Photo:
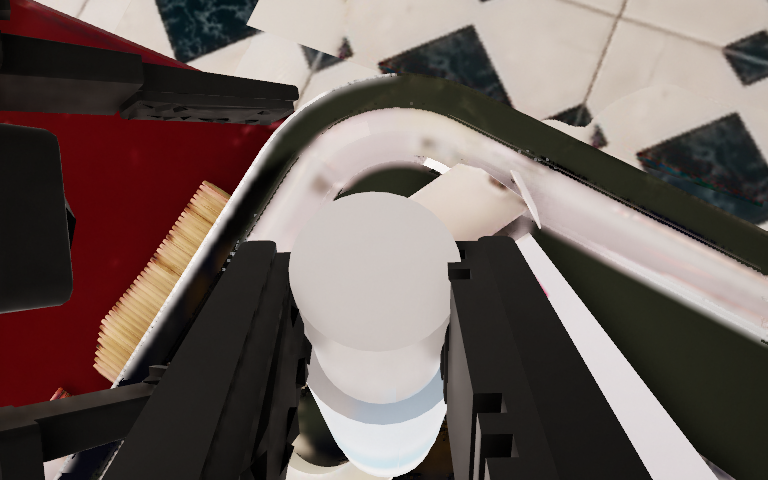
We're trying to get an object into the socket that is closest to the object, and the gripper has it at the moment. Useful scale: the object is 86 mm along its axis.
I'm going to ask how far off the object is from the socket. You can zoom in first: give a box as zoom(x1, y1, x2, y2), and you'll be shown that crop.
zoom(190, 110, 560, 480)
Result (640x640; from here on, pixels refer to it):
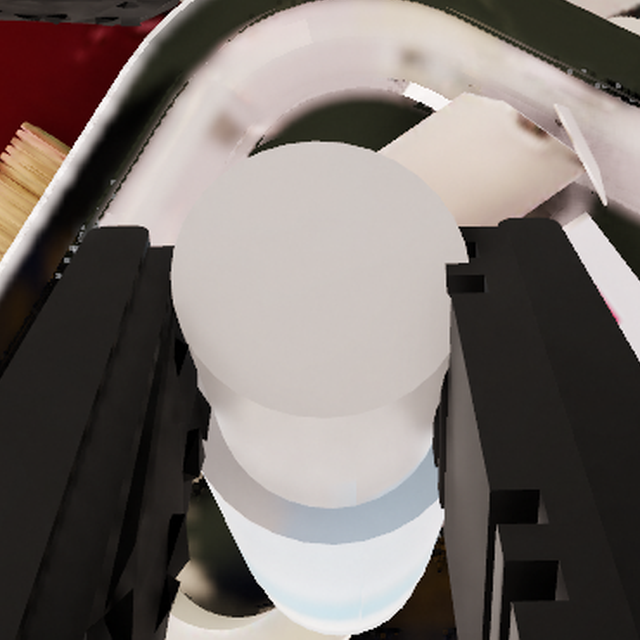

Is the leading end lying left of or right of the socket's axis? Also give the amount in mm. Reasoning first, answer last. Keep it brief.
Leading end at (337, 545), socket at (222, 531)
Gap along the axis ≈ 25.2 mm
Pushed straight in, it lands at (351, 535)
Its miss has a component of 129.1 px right
Scale that way ≈ 6.78 px/mm
Offset = 129.1 / 6.78 = 19.0 mm
Answer: right, 19.0 mm

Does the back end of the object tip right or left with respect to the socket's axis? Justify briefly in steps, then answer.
Leading end at (337, 545)
50 mm back along its center line: (330, 440)
If it were straight, that would be at (287, 579)
The difference has a component of 40.0 px right
At about 12.09 px/mm, that's 40.0 / 12.09 = 3.3 mm
Its back end leans asin(3.3 / 50) = 4° that way, so its leading end points left
Answer: right

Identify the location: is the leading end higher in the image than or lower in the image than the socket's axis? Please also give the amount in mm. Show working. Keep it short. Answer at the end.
Leading end at (337, 545), socket at (222, 531)
Gap along the axis ≈ 25.2 mm
Pushed straight in, it lands at (351, 535)
Its miss has a component of 4.3 px down in the image
Scale that way ≈ 7.07 px/mm
Offset = 4.3 / 7.07 = 0.6 mm
Answer: lower, 0.6 mm

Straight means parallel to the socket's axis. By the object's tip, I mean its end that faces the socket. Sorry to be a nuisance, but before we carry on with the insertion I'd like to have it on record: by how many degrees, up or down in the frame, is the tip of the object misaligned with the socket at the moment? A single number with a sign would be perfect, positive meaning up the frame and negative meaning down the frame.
-13°
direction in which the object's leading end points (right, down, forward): [0.01, 0.43, 0.90]
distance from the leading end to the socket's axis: 19.1 mm
